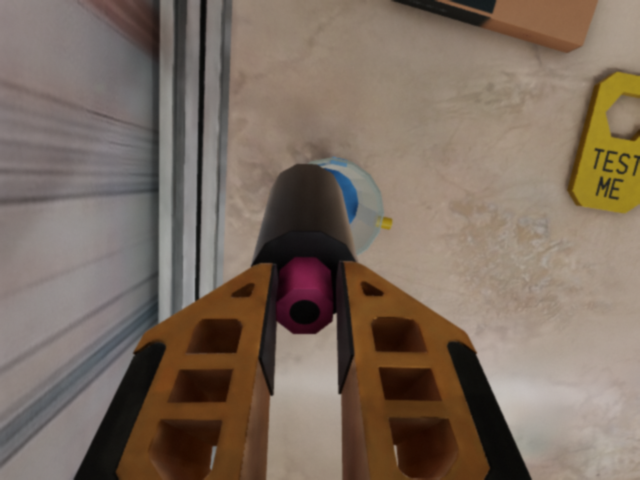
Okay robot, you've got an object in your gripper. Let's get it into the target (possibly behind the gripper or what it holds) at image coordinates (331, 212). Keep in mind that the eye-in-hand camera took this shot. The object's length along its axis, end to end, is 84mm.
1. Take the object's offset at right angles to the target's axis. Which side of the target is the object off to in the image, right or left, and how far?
Left, 12.2 mm
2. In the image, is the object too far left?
Yes
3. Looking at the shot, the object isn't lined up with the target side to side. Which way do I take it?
Right
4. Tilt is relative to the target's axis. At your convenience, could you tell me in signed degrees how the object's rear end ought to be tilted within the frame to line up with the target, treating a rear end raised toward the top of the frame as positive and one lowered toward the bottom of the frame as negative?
+18°
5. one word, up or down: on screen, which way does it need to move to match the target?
down
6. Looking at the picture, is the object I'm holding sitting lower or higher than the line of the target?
higher
